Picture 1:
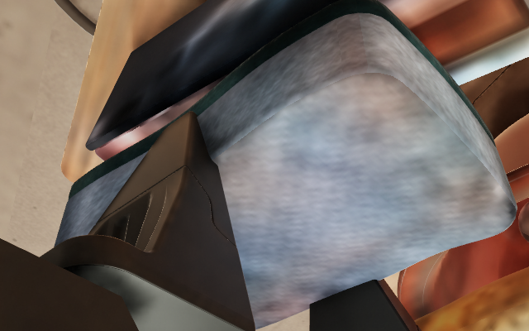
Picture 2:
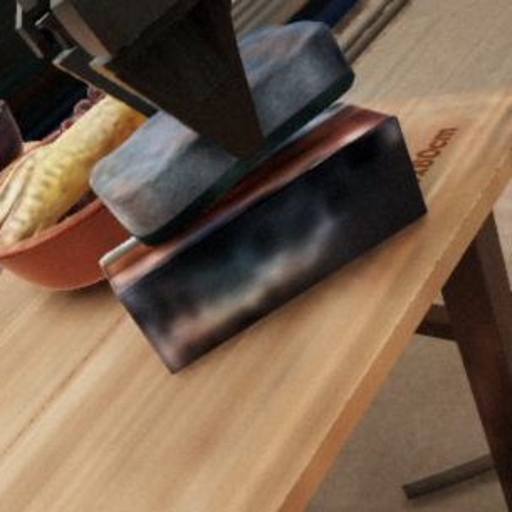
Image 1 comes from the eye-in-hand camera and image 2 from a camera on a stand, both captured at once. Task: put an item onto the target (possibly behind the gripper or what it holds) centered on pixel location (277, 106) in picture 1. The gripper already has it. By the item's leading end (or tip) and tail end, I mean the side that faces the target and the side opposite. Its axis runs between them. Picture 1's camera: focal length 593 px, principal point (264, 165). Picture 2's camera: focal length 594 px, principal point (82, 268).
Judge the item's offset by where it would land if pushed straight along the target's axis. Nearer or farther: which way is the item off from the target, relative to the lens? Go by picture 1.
Farther
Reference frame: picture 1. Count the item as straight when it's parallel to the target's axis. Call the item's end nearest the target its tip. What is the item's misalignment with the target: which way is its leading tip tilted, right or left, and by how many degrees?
Left, 8.6 degrees
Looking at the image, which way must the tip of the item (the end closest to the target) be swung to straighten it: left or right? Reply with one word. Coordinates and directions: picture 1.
right
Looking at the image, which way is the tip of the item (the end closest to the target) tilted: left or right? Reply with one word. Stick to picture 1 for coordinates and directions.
left
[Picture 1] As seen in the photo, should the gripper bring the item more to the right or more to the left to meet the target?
It should bring it more to the left.
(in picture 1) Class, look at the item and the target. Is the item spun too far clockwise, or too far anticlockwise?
anticlockwise
